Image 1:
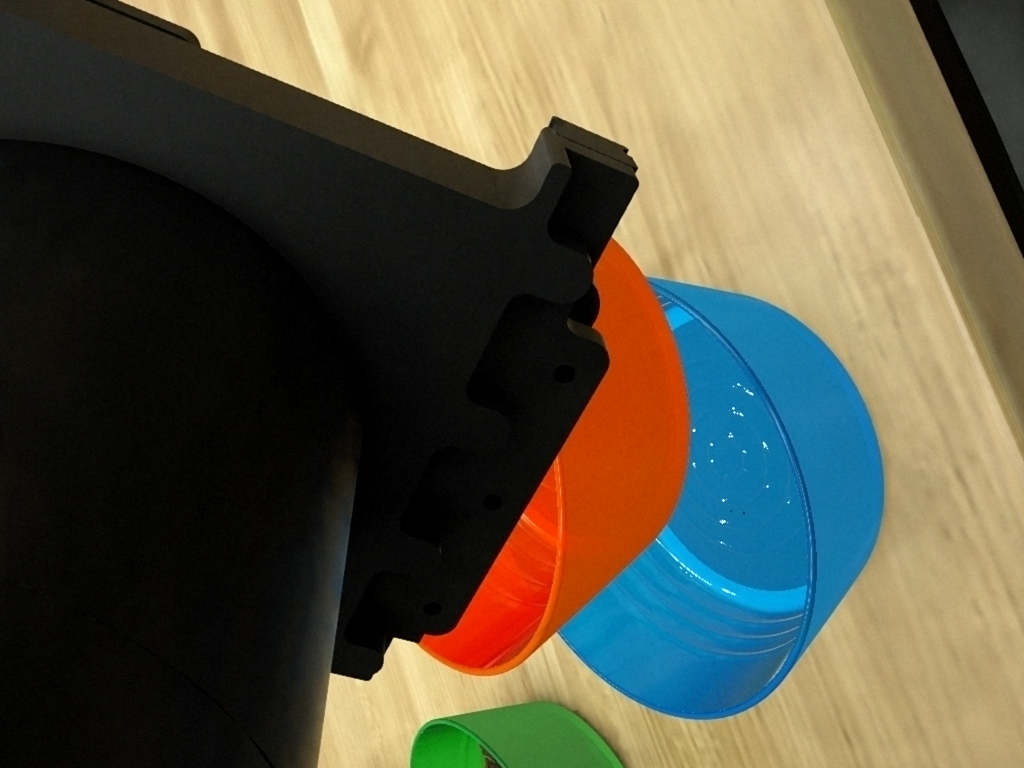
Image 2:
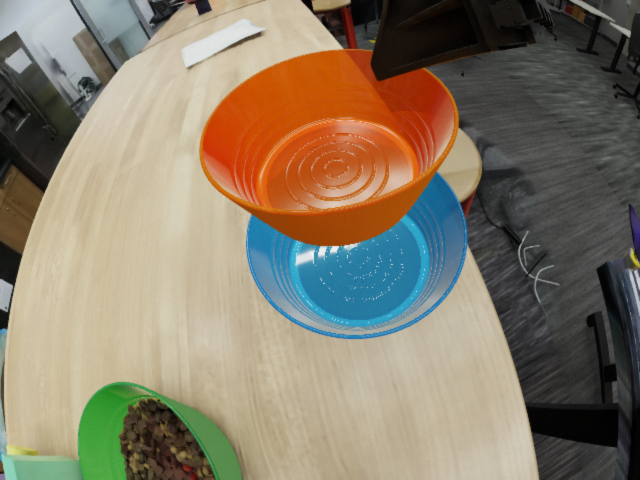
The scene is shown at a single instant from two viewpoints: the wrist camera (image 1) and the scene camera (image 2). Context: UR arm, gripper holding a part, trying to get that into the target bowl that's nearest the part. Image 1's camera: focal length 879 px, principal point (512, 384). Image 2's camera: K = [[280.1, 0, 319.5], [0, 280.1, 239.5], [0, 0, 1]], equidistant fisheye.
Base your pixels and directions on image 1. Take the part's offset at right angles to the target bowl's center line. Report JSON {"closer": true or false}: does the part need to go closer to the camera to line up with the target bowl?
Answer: {"closer": true}

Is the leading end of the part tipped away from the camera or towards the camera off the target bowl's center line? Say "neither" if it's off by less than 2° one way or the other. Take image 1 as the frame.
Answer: neither
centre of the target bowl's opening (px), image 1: (616, 497)
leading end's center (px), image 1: (559, 387)
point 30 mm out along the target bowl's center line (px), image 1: (527, 531)
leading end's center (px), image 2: (336, 172)
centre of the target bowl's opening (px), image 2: (354, 221)
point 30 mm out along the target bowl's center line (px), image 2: (350, 185)
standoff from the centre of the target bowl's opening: 4.4 mm
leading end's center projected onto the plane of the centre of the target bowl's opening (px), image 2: (337, 177)
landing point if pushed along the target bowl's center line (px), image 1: (572, 383)

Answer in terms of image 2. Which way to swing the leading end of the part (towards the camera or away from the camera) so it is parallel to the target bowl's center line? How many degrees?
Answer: 1° towards
